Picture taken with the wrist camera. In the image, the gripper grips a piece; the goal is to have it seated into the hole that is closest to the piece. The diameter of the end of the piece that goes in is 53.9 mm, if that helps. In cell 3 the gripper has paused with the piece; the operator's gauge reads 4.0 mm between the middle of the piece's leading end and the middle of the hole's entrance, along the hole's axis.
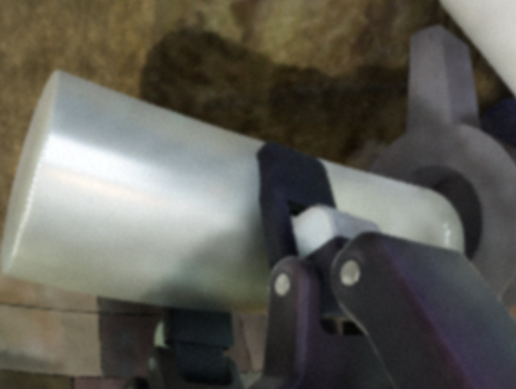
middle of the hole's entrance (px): (426, 226)
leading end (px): (410, 249)
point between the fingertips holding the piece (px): (235, 200)
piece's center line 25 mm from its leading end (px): (373, 245)
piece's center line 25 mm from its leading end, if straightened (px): (374, 245)
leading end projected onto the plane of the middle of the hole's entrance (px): (415, 249)
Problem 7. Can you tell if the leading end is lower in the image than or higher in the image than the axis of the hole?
lower
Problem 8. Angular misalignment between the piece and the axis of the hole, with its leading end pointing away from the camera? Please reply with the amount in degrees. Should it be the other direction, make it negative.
-1
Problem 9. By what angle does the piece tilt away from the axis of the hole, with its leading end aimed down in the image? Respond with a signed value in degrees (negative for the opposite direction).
0
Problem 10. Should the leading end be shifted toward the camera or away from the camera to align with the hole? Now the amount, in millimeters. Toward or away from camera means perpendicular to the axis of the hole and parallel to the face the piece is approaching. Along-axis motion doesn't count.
toward, 3.5 mm
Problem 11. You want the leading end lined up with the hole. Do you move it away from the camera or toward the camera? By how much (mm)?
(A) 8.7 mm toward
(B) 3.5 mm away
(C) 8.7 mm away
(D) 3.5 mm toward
D
